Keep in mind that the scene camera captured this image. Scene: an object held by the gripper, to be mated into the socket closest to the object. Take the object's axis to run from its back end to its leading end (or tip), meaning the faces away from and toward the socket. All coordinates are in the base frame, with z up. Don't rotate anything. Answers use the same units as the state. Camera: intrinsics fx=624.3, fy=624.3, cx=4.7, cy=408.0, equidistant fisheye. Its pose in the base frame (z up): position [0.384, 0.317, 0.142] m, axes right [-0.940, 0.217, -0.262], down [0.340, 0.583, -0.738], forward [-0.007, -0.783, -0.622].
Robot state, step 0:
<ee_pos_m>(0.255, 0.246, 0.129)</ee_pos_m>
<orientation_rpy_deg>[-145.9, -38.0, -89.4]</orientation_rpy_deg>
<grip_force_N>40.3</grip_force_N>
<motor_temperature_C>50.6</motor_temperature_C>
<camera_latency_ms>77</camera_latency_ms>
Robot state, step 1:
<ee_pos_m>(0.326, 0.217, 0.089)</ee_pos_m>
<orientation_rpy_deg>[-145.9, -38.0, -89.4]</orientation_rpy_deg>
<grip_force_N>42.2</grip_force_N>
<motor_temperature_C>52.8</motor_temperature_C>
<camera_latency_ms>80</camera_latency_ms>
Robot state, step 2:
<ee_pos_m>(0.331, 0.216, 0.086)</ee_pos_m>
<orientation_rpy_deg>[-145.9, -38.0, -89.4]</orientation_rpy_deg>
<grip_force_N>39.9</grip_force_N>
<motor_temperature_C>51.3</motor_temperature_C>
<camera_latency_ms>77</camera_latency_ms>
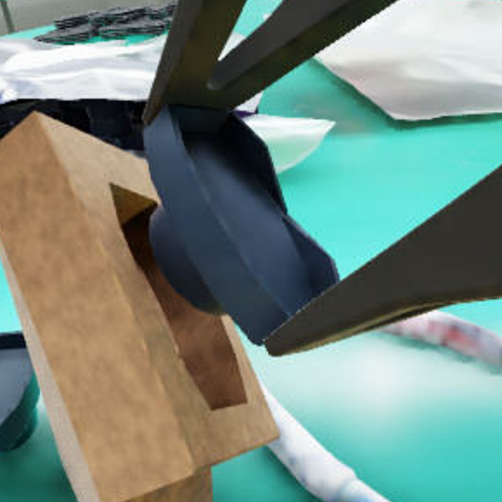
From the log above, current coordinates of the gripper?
(0.331, 0.216, 0.086)
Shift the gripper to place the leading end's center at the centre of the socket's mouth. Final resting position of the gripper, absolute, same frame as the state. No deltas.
(0.334, 0.214, 0.078)
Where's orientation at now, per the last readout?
[-145.9, -38.0, -89.4]
